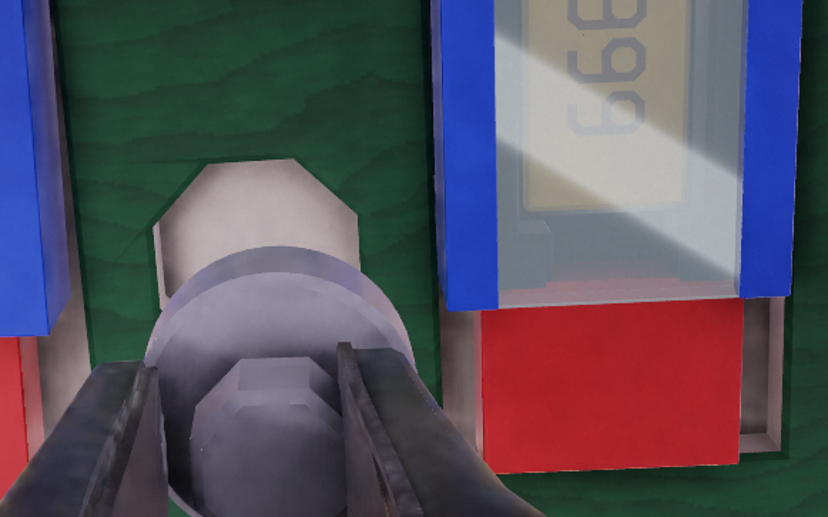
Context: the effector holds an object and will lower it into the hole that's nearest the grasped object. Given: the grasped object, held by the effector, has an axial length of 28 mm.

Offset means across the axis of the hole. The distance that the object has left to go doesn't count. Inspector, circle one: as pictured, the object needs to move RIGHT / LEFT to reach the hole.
Left
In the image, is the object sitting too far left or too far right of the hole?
Right
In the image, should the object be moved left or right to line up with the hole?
Left
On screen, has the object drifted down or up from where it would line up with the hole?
Up
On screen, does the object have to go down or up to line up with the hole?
Down
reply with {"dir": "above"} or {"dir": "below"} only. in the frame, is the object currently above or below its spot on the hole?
{"dir": "above"}
